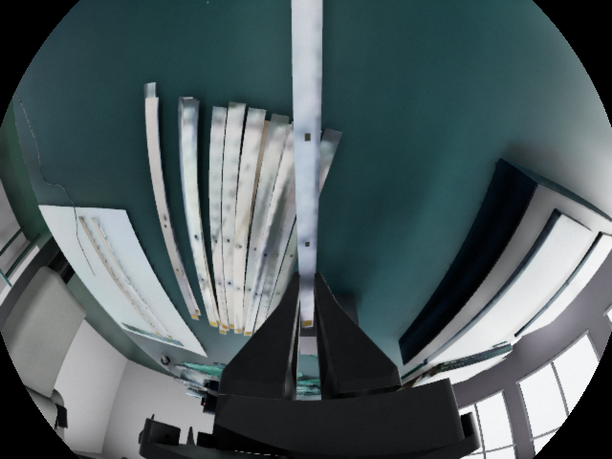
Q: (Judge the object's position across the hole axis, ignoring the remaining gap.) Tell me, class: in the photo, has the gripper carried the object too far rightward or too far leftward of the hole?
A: It has carried it too far leftward.

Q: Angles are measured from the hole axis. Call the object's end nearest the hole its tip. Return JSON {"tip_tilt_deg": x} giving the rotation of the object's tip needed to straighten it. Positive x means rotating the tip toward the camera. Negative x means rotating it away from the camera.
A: {"tip_tilt_deg": 3.4}
